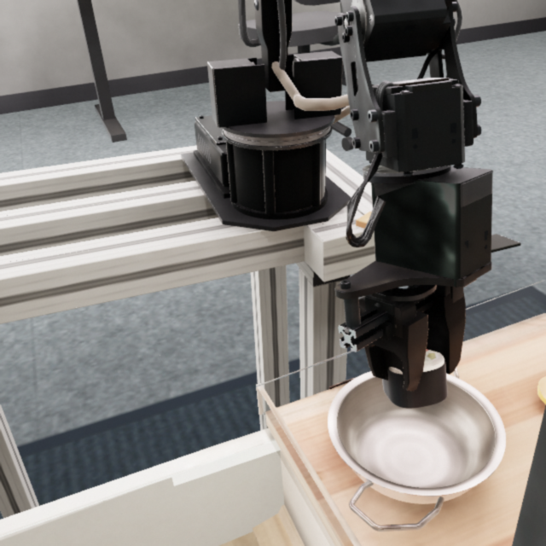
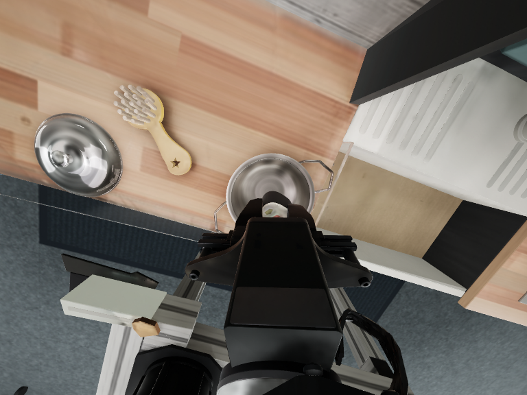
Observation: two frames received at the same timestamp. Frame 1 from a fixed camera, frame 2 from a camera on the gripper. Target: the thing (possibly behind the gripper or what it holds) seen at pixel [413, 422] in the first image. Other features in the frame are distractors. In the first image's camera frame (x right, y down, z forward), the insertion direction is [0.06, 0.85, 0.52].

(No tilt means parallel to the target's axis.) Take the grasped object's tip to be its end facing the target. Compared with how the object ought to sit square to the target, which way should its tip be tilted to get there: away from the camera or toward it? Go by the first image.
Away from the camera
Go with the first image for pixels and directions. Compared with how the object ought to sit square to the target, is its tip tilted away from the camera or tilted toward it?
Toward it
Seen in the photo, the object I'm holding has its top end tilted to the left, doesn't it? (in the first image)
Yes
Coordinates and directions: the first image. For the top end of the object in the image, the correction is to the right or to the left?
right
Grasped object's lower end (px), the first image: (415, 391)
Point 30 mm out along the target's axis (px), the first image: (416, 381)
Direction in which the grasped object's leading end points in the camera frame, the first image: [0.16, 0.94, 0.30]
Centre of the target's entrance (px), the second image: (270, 199)
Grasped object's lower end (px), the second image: (273, 206)
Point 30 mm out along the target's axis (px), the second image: (273, 209)
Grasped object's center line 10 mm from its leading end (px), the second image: (273, 212)
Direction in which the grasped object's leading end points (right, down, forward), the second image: [0.05, -0.50, 0.86]
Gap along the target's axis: 23.0 mm
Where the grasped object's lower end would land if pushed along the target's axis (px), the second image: (271, 199)
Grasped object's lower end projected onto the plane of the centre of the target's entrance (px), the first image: (412, 422)
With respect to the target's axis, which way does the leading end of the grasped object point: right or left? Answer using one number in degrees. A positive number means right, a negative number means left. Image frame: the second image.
+7
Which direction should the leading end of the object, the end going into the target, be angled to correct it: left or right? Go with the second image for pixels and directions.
left
